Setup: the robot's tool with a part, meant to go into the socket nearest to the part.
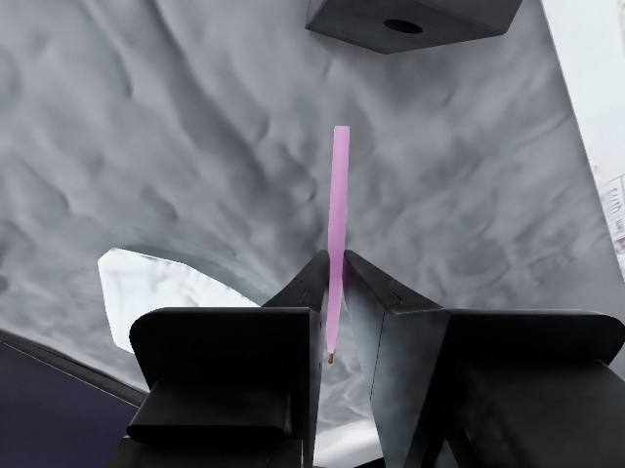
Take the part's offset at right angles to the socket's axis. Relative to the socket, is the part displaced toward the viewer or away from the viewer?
Toward the viewer

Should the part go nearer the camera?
No

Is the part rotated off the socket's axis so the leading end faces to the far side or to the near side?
Far side

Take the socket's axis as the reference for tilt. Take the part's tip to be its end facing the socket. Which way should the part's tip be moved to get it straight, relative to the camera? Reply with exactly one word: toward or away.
toward

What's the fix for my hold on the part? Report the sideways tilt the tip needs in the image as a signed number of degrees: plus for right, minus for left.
14°

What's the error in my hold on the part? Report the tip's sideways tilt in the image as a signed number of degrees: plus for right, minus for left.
-14°
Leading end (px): (342, 126)
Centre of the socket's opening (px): (402, 26)
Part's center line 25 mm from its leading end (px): (338, 195)
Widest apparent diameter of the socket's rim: 41 px
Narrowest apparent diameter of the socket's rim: 12 px
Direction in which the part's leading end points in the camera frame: [0.00, -0.91, -0.41]
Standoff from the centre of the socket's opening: 29.8 mm
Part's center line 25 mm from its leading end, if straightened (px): (324, 190)
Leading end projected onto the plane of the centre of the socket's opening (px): (371, 16)
